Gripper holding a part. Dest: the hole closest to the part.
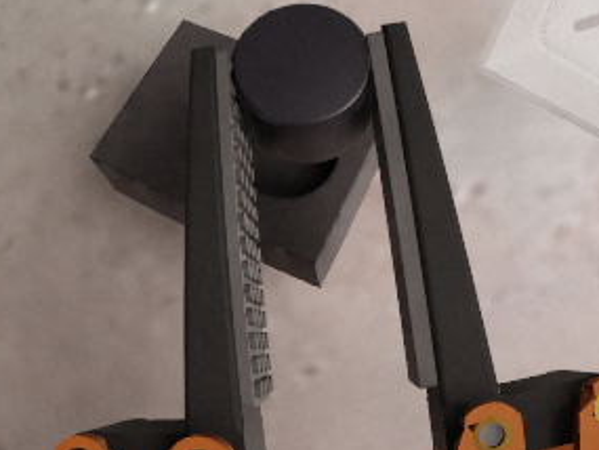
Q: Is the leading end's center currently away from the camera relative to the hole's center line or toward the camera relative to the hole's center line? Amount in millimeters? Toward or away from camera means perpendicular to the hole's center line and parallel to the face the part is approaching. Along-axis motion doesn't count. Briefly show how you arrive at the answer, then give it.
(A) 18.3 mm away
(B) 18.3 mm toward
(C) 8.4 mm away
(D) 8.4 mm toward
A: Leading end at (308, 104), hole at (286, 150)
Gap along the axis ≈ 35.7 mm
Pushed straight in, it lands at (318, 174)
Its miss has a component of 29.8 px toward the camera
Scale that way ≈ 3.54 px/mm
Offset = 29.8 / 3.54 = 8.4 mm
=> D
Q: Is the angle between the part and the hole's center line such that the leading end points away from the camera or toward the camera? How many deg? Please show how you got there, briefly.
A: If it were straight, the part would be seen about 30° from end-on
It's seen about 26° from end-on
Its tail end leans 30 - 26 = 4° toward the camera, so its leading end points away from the camera
=> Away, 4 deg
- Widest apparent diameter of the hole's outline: 104 px
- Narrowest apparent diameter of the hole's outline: 92 px
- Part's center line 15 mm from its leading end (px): (302, 69)
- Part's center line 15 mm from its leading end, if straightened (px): (302, 64)
